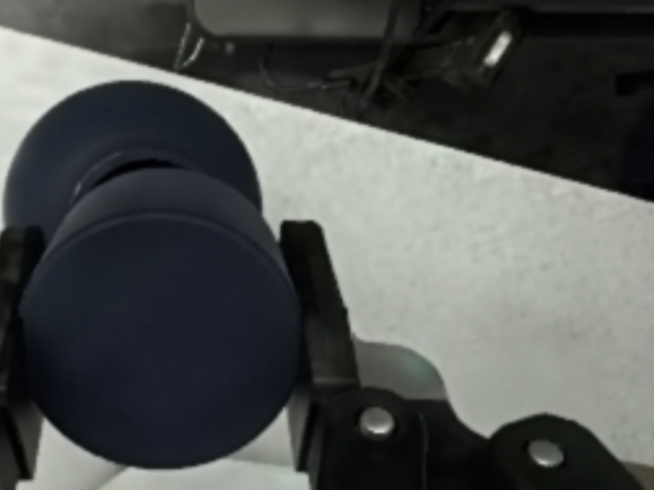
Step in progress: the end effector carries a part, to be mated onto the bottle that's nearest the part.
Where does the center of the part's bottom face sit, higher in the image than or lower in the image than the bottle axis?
Lower
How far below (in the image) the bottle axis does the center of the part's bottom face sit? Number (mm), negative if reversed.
+5
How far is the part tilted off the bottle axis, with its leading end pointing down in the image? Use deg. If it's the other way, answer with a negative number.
-10
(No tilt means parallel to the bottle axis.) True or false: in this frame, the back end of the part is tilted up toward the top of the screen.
False
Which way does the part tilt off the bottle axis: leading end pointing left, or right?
Right
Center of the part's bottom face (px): (165, 282)
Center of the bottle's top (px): (151, 234)
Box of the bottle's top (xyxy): [66, 148, 233, 315]
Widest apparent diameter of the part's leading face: 236 px
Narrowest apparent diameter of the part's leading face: 219 px
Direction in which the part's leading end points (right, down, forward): [-0.01, -0.38, 0.93]
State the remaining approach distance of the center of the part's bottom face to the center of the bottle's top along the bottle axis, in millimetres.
Unclear when looking along the axis: probably 16 to 34 mm. A look from the side would help.
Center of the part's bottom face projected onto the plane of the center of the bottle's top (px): (150, 257)
